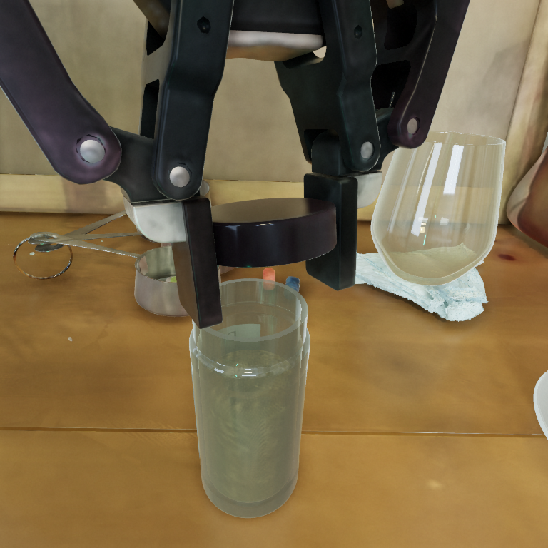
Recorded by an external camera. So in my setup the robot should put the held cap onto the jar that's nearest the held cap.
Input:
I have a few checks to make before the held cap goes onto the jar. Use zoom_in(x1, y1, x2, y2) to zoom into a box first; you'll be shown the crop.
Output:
zoom_in(90, 150, 370, 430)
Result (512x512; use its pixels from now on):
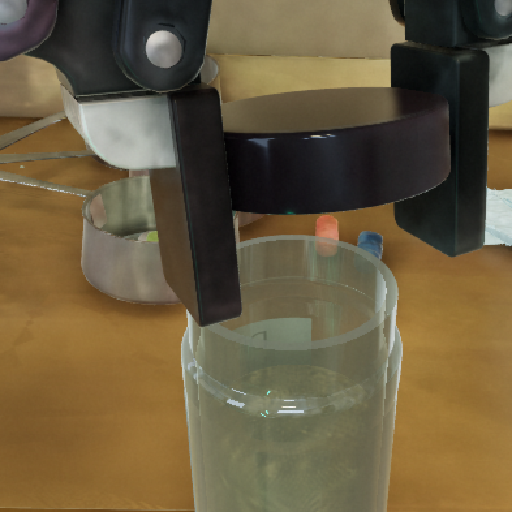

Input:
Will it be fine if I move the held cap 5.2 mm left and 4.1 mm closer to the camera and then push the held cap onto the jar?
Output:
Not yet. Tilt the held cap's rear end 6 deg right and 9 deg closer to the camera, pivoting on its lower end. Then make that move, and slide it straight on.
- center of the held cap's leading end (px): [322, 175]
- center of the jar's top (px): [292, 284]
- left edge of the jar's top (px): [185, 284]
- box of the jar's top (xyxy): [184, 234, 398, 350]
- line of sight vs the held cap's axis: 75 deg
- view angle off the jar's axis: 57 deg
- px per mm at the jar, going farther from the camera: 3.0
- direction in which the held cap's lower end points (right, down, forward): [0.07, 0.94, 0.33]
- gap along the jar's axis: 20.0 mm
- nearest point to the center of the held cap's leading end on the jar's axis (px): [292, 184]
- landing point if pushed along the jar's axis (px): [320, 273]
